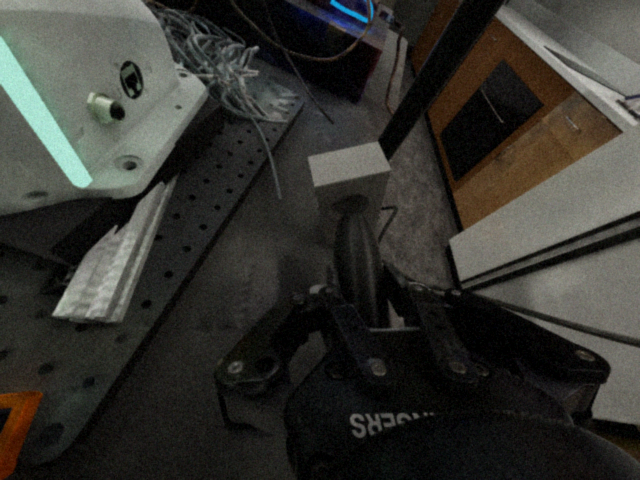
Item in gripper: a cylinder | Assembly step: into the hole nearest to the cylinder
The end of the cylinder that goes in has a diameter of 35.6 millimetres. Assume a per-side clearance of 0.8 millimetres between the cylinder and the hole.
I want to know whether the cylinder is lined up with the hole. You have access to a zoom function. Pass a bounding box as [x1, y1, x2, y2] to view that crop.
[260, 160, 480, 380]
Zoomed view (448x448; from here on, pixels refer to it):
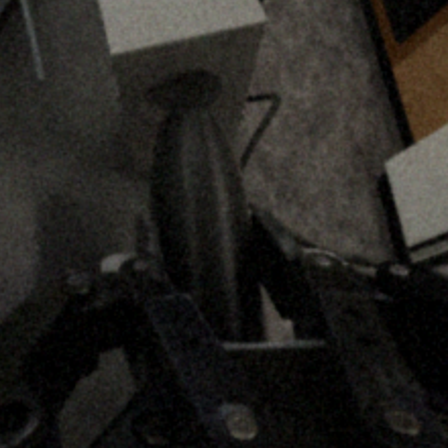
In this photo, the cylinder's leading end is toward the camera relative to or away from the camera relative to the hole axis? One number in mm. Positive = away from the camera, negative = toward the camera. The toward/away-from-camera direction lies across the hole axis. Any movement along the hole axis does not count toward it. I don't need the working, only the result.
0.0
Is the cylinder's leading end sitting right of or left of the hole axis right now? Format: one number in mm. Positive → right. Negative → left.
0.0
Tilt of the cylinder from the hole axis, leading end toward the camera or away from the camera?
Toward
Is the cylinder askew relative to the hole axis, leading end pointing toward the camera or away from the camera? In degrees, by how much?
Toward, 4°
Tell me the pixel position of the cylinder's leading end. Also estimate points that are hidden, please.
(188, 119)
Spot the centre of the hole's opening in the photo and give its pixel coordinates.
(181, 97)
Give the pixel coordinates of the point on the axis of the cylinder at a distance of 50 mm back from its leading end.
(200, 235)
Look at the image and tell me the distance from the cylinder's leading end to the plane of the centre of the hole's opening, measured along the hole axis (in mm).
11.8 mm
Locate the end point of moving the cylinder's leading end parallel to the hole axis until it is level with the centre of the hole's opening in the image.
(181, 97)
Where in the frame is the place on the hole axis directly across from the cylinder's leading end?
(188, 119)
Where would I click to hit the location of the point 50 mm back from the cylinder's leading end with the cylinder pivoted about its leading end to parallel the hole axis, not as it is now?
(222, 229)
